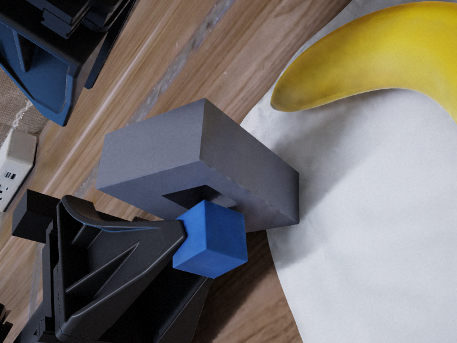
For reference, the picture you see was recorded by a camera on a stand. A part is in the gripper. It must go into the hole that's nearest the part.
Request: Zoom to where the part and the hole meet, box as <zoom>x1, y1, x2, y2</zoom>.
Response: <zoom>120, 150, 300, 330</zoom>
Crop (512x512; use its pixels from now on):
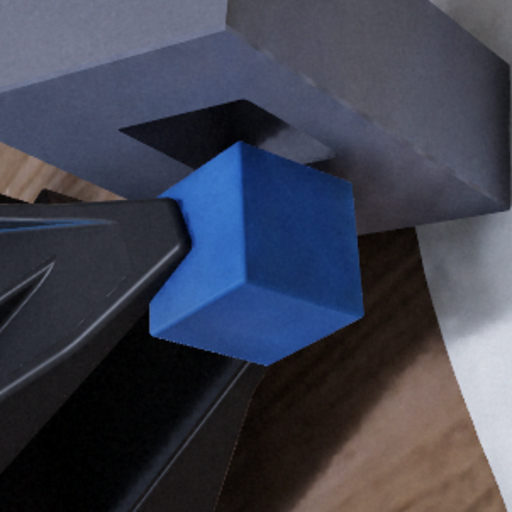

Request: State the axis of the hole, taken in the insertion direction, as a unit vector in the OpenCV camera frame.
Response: [0.06, -0.90, 0.43]

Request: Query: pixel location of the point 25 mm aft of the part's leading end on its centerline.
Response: (256,323)

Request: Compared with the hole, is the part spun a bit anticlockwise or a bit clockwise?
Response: anticlockwise

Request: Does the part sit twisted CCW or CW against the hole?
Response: It sits twisted 14° CCW.

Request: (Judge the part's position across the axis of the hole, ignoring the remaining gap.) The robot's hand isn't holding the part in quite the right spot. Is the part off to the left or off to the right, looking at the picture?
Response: It's off to the right.

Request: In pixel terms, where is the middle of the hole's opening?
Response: (230,142)

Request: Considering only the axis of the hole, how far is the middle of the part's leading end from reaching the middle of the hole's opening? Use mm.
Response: 5.5 mm

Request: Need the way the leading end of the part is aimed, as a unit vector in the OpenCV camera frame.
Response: [-0.06, -0.83, 0.56]

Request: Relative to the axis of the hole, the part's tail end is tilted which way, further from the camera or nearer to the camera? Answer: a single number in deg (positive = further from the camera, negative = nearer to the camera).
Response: -9

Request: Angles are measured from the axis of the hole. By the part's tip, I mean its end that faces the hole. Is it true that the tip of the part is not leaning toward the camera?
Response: Yes

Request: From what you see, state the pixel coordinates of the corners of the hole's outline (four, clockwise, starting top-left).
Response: (116,129), (245,98), (343,156), (218,181)

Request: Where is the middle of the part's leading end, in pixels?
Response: (251,190)

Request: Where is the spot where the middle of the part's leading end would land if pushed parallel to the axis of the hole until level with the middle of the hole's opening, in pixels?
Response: (253,161)

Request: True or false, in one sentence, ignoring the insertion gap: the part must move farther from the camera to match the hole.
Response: False, it must not move farther from the camera.

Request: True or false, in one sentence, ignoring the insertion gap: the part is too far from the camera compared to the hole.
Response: True, it is too far from the camera.

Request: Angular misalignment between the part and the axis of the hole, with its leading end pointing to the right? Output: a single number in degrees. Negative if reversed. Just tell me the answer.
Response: -6

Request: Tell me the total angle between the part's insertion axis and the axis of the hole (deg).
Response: 11°
